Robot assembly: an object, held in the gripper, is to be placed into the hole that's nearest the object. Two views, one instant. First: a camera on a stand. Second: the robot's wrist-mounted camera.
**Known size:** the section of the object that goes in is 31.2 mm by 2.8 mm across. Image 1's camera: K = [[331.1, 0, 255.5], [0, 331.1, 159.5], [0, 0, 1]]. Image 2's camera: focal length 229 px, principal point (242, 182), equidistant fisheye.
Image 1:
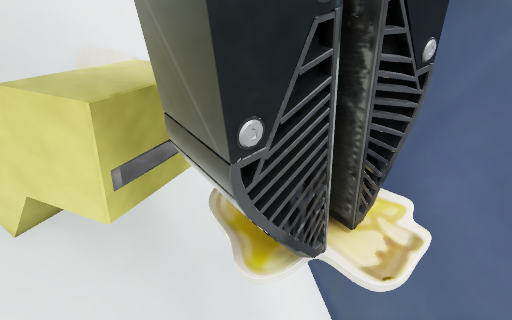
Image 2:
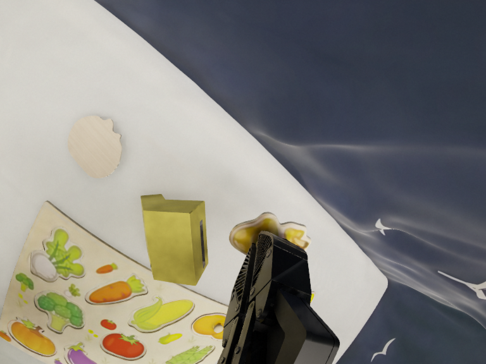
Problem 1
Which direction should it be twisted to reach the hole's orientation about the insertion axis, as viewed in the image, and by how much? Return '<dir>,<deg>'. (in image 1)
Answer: clockwise,12
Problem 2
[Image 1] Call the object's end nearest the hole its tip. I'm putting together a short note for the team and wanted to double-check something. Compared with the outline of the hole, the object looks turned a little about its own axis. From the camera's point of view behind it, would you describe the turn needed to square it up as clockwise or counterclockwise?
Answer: Clockwise
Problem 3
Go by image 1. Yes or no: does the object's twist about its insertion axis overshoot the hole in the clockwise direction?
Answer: No
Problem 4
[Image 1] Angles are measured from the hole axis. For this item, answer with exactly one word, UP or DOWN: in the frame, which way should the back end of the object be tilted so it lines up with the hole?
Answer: DOWN
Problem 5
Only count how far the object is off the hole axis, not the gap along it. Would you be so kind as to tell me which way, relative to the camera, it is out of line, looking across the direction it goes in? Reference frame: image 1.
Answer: Away from the camera
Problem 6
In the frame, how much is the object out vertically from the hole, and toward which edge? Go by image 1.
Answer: 7 mm, toward the bottom edge
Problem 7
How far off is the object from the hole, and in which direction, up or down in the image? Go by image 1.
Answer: 7 mm down
